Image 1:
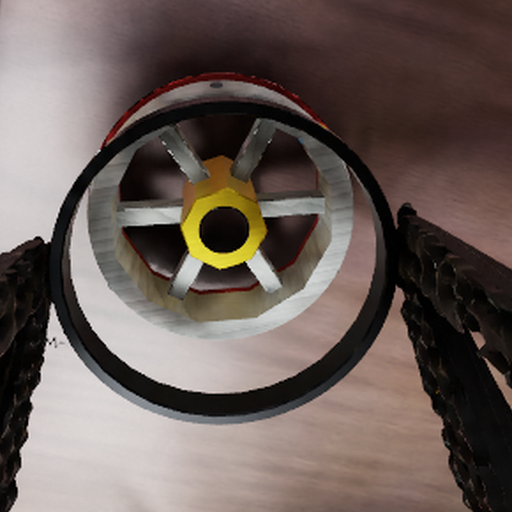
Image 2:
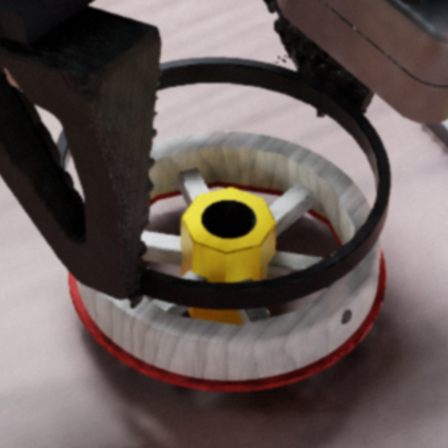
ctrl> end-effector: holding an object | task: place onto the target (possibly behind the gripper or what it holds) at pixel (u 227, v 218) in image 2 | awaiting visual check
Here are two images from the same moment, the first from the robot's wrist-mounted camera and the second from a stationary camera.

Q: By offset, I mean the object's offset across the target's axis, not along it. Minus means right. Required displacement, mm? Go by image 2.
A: -1.7 mm
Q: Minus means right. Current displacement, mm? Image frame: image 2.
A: 1.7 mm
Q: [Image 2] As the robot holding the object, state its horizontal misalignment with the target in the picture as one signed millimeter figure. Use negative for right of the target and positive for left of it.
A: +1.7 mm
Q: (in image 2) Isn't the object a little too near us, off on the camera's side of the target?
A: No
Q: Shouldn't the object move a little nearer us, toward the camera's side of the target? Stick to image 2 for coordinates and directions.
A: Yes
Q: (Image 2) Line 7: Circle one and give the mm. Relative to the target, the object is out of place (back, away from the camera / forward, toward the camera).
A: Back, away from the camera, 2.1 mm
